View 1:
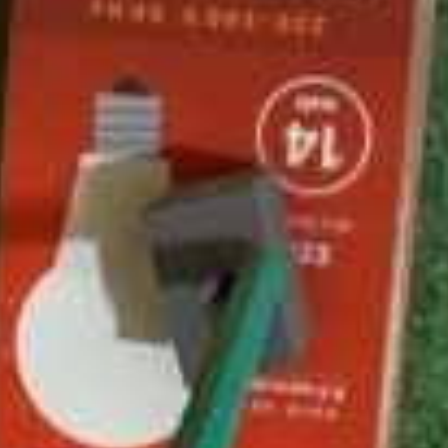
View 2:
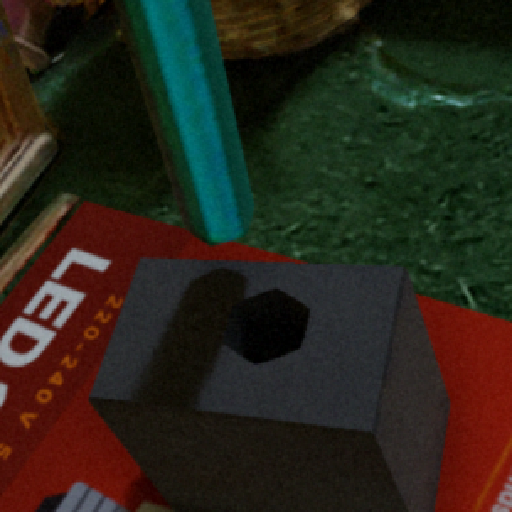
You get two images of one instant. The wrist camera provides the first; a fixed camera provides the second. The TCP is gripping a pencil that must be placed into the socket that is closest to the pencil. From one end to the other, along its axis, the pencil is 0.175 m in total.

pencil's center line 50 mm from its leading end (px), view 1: (215, 402)
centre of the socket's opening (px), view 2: (266, 325)
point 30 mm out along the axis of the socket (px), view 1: (197, 342)
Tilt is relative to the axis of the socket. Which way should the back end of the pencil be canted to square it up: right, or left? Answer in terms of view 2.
It should be canted left.
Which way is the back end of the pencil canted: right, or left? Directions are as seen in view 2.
It's canted right.
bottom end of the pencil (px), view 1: (262, 271)
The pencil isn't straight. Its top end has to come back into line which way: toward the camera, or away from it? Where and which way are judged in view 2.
away
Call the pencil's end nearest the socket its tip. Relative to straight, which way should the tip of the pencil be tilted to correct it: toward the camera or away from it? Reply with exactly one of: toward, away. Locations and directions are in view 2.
toward
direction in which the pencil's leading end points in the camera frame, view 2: [0.29, 0.61, 0.74]
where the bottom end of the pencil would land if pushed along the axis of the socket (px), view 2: (240, 260)
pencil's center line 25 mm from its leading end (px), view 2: (176, 54)
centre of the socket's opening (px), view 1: (227, 303)
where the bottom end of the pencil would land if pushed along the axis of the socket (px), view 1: (268, 263)
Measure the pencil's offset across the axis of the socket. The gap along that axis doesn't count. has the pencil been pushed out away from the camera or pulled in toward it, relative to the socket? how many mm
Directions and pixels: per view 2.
pushed out away from the camera, 9.5 mm
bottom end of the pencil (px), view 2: (220, 219)
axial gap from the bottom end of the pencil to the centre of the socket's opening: 7.3 mm
